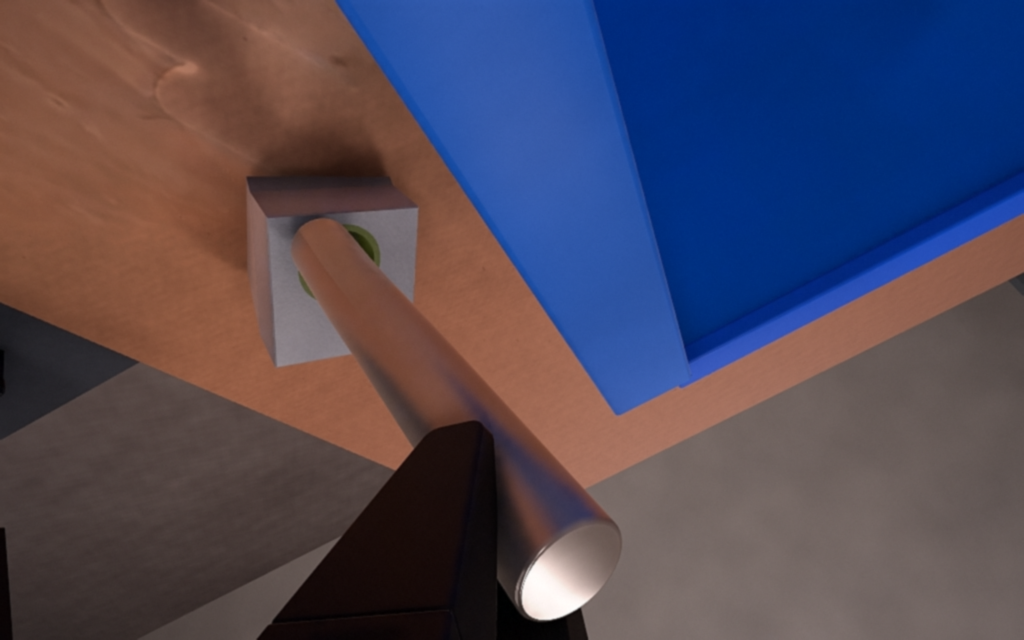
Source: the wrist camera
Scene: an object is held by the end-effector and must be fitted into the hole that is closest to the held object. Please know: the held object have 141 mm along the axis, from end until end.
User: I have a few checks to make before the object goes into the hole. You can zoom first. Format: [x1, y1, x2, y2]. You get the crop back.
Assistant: [210, 80, 500, 370]
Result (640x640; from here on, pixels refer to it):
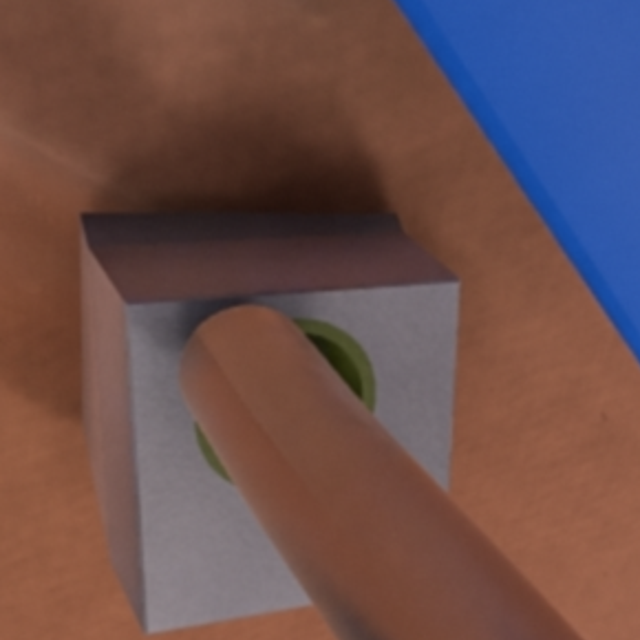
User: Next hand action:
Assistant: Swing the object's rear end 3 degrees toward the bottom of the picture, pivoting on its leading end. Move the object 7.1 mm to the right and 11.5 mm toward the bottom of the picture. Then push it straight in.
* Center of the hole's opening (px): x=288, y=408
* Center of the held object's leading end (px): x=241, y=364
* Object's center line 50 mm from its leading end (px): x=355, y=511
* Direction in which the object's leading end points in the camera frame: [-0.48, -0.42, 0.77]
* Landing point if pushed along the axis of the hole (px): x=228, y=347
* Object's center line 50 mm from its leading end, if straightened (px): x=367, y=527
